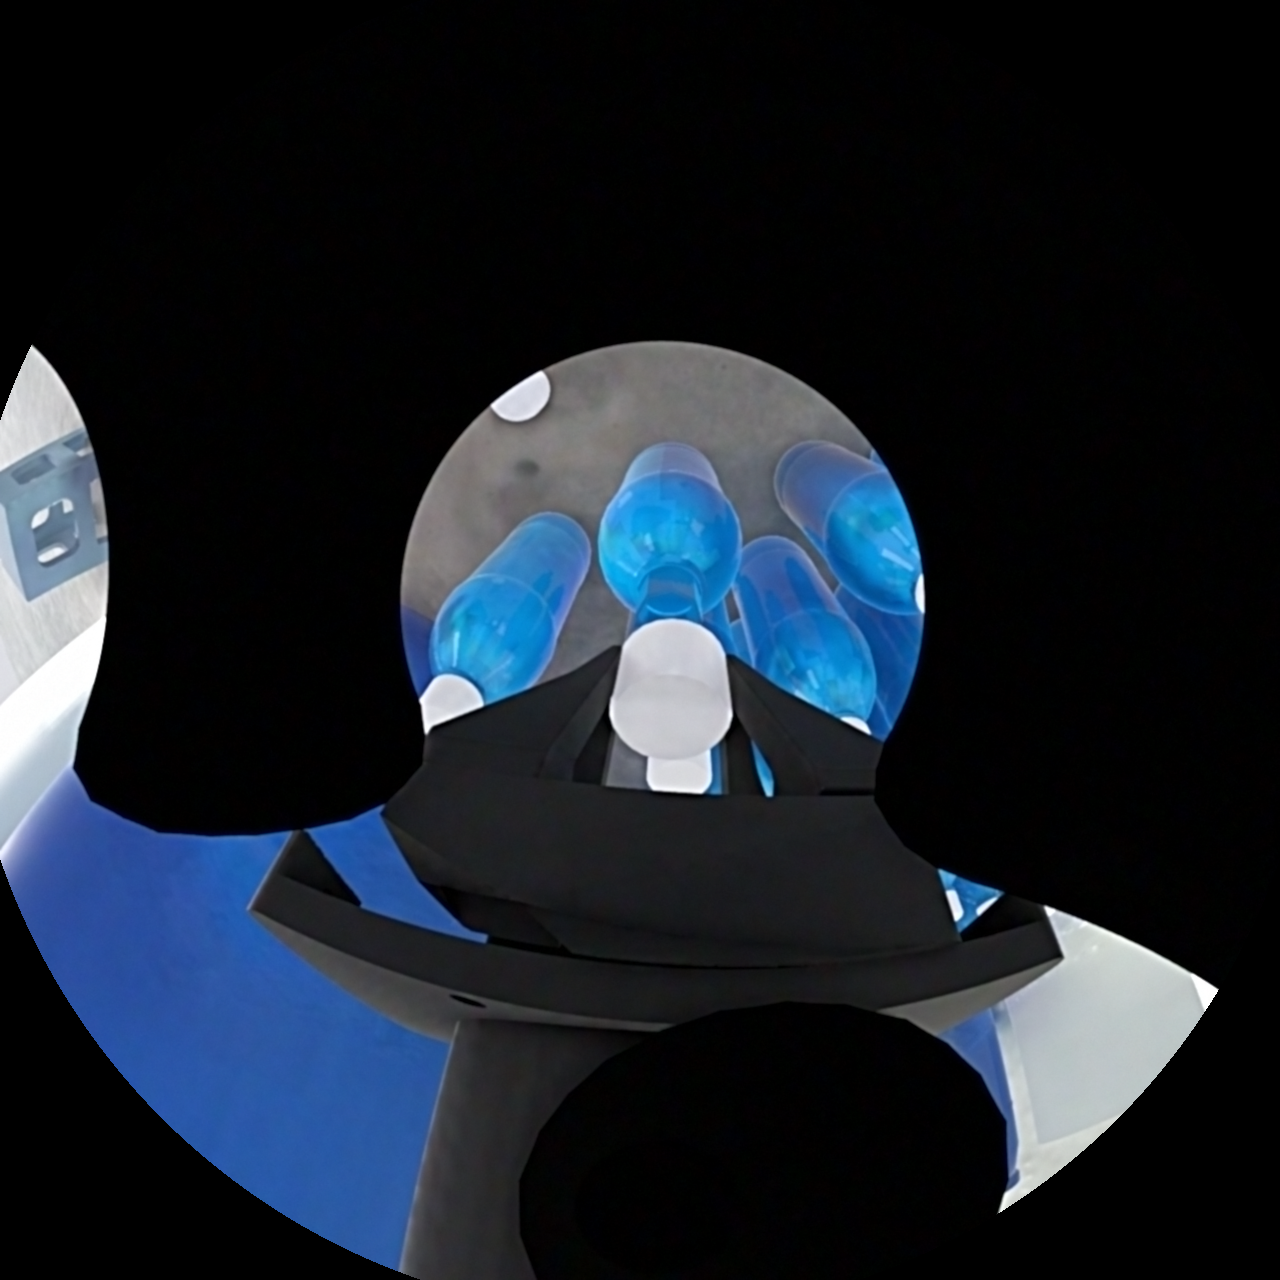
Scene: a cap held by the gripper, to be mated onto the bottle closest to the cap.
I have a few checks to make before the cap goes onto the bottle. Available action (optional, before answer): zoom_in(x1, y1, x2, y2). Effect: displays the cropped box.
zoom_in(550, 480, 840, 770)
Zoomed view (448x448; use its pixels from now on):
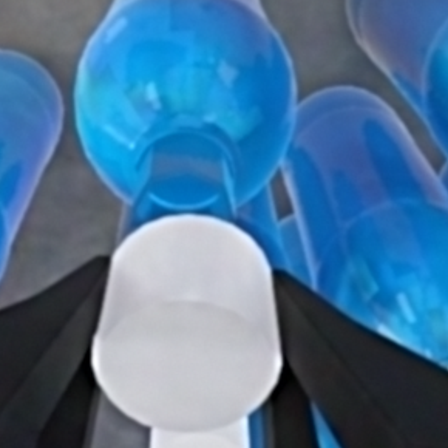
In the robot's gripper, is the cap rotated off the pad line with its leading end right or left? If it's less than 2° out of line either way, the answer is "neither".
neither
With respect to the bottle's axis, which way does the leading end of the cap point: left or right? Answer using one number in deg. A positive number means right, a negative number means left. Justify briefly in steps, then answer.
Leading end at x=189, y=286
20 mm back along its center line: x=186, y=355
If it were straight, that would be at x=188, y=354
The difference has a component of 1.7 px left
At about 6.08 px/mm, that's 1.7 / 6.08 = 0.3 mm
Its rear end leans asin(0.3 / 20) = 1° that way, so its leading end points right
Final answer: 1
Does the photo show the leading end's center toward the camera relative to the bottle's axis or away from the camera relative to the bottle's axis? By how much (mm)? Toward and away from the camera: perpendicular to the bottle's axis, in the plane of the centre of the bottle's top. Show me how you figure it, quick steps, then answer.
Leading end at x=189, y=286, bottle at x=183, y=214
Gap along the axis ≈ 40.6 mm
Pushed straight on, it lands at x=190, y=190
Its miss has a component of 24.0 px toward the camera
Scale that way ≈ 3.74 px/mm
Offset = 24.0 / 3.74 = 6.4 mm
Final answer: Toward, 6.4 mm
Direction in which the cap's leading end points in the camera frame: [0.08, -0.52, 0.85]
